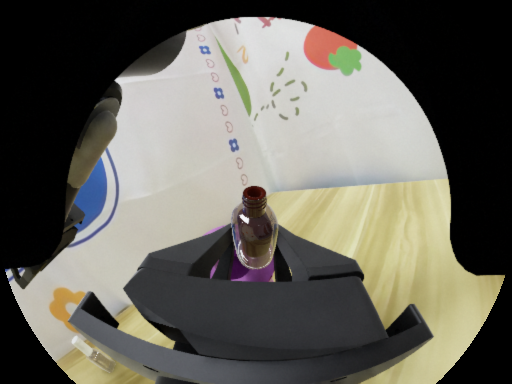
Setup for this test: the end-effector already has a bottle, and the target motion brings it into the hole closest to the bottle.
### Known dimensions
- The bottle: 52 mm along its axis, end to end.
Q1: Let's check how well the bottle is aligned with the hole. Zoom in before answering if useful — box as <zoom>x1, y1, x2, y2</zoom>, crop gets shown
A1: <zoom>180, 160, 320, 300</zoom>
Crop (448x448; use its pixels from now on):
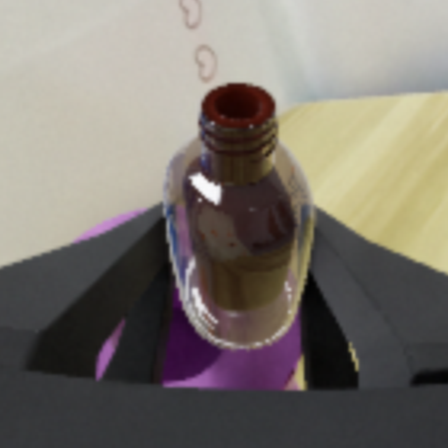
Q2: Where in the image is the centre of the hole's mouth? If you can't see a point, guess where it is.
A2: [164, 314]
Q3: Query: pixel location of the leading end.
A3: [236, 291]
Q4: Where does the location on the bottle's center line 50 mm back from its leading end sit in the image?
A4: [238, 115]
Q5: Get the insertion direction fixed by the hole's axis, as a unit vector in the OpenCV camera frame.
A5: [-0.01, 0.74, 0.67]
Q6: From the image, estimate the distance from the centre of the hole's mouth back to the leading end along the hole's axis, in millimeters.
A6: 13 mm
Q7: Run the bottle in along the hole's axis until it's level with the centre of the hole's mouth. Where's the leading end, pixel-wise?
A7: [236, 317]
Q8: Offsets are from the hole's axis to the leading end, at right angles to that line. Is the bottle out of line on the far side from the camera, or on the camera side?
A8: On the camera side, 3 mm.
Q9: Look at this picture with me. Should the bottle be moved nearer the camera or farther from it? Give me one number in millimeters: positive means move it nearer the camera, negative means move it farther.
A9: -3 mm
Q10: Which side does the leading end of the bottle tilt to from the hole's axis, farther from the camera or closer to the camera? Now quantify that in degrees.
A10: Closer, 5°
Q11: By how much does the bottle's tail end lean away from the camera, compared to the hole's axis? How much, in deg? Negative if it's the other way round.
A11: 5
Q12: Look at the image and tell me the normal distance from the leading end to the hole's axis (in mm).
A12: 17 mm
